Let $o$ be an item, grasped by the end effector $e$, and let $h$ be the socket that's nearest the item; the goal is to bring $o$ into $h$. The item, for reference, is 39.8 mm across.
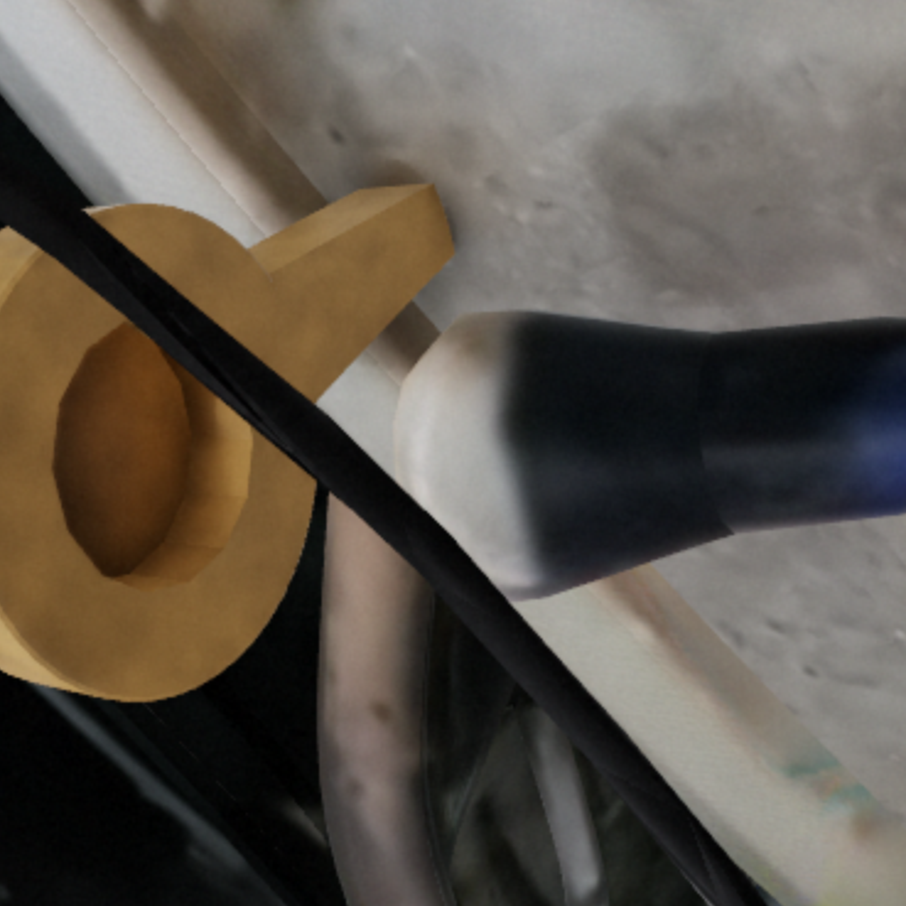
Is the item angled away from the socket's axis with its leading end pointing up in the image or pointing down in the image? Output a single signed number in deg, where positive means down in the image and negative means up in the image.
7
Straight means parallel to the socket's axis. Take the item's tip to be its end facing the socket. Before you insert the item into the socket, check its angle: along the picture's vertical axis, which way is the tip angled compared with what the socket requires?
Down
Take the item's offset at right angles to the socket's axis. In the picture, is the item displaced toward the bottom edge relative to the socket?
No
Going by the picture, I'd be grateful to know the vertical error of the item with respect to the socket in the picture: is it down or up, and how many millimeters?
Up, 1.0 mm
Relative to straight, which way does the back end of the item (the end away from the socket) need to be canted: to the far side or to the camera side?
Camera side
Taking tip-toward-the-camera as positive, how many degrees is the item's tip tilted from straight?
11 degrees
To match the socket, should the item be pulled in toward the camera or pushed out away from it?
Pulled in
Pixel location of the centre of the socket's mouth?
(157,453)
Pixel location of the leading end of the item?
(444,461)
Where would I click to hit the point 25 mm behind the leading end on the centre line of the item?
(612,444)
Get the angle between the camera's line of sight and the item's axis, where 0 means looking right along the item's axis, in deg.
63
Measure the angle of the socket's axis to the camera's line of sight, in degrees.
41
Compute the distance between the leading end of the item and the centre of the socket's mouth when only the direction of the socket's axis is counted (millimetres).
46.5
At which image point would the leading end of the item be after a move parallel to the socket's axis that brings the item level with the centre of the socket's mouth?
(213,450)
